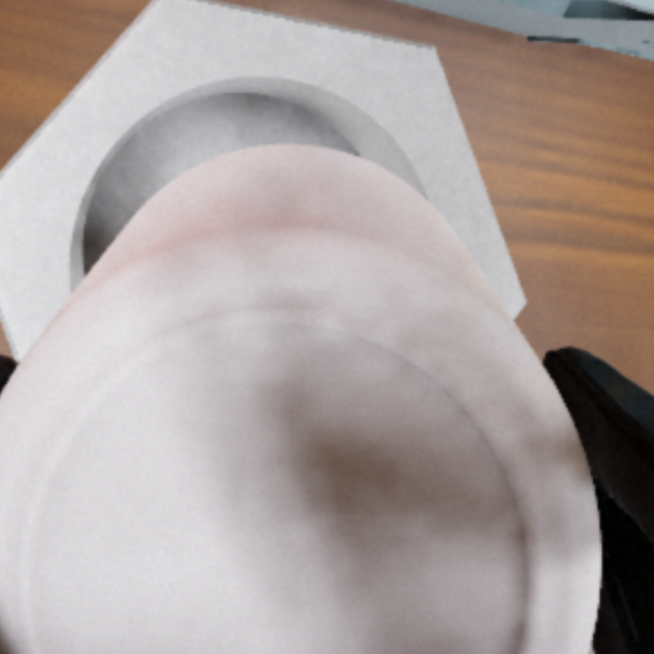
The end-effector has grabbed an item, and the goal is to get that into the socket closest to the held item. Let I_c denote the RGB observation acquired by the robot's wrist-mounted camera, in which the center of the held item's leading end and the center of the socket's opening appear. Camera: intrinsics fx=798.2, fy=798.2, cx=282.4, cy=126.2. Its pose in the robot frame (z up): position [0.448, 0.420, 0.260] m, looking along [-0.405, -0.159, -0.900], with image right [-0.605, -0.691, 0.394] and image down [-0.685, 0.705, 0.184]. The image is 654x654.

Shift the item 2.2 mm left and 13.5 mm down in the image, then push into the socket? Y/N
No. That move goes the wrong way. Tilt the item's rear end 11° right, pivoting on its leading end. Shift the item 2.2 mm left and 13.5 mm up in the image. Then push it straight in.

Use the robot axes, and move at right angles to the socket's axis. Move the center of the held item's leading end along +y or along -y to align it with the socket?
-y

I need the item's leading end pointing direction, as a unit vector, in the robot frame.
[-0.45, -0.13, -0.88]

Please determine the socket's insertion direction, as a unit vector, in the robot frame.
[-0.33, 0.00, -0.94]

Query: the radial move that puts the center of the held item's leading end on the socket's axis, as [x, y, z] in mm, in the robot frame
[10.5, -8.1, -3.7]

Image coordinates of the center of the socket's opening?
(261, 261)

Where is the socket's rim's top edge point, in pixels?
(261, 76)

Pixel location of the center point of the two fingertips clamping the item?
(285, 398)

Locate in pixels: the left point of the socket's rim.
(69, 265)

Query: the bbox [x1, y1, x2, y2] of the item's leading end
[87, 144, 489, 551]

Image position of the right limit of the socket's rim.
(438, 258)

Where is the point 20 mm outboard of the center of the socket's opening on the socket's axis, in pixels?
(276, 273)

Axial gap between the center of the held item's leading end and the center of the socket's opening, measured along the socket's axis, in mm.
Unclear when looking along the axis: probably 9 to 28 mm. A look from the side would help.

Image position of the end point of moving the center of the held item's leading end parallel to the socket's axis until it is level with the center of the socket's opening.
(271, 325)

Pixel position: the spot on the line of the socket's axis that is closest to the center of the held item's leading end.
(276, 273)

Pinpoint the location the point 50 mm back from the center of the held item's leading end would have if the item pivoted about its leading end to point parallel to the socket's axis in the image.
(357, 430)
